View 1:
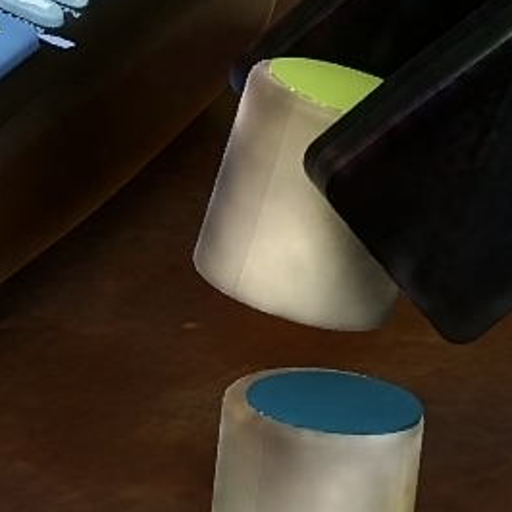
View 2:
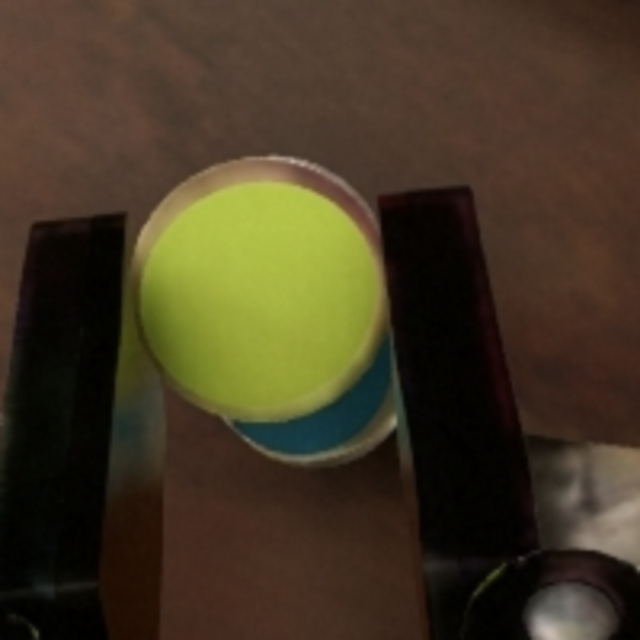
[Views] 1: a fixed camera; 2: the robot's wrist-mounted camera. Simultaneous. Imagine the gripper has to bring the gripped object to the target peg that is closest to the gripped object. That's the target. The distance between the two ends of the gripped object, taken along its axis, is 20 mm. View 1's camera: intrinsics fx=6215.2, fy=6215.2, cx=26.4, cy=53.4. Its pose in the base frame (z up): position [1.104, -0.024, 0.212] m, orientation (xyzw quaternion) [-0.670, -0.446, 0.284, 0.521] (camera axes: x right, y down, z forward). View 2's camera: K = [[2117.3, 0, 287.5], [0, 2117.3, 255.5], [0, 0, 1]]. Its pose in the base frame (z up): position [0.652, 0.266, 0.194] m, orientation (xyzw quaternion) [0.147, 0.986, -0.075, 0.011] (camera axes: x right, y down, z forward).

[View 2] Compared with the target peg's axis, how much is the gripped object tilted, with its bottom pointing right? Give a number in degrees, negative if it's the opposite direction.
0

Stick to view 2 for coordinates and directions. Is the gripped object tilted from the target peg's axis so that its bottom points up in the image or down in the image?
up

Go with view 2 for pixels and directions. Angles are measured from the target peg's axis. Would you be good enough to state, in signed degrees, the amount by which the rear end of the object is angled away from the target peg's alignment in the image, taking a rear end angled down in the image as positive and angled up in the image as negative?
+11°

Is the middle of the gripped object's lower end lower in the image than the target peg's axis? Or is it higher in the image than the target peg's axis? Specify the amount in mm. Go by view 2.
4.7 mm higher

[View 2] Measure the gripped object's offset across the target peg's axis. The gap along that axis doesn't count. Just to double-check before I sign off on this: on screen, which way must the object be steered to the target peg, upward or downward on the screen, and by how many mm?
Downward, 4.7 mm
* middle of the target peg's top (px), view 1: (324, 397)
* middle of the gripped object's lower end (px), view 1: (290, 293)
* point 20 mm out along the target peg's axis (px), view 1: (346, 187)
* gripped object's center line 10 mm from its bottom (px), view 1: (322, 189)
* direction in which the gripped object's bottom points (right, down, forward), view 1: [-0.28, 0.93, 0.25]
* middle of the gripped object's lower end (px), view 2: (271, 274)
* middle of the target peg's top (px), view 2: (307, 348)
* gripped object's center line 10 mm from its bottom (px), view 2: (265, 282)
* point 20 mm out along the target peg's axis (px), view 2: (297, 320)
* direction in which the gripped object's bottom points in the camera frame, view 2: [0.04, -0.05, 1.00]
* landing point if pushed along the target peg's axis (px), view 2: (278, 291)
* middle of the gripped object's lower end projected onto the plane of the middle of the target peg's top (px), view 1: (278, 406)

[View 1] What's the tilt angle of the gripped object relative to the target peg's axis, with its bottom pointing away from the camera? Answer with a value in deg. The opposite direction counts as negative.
-3
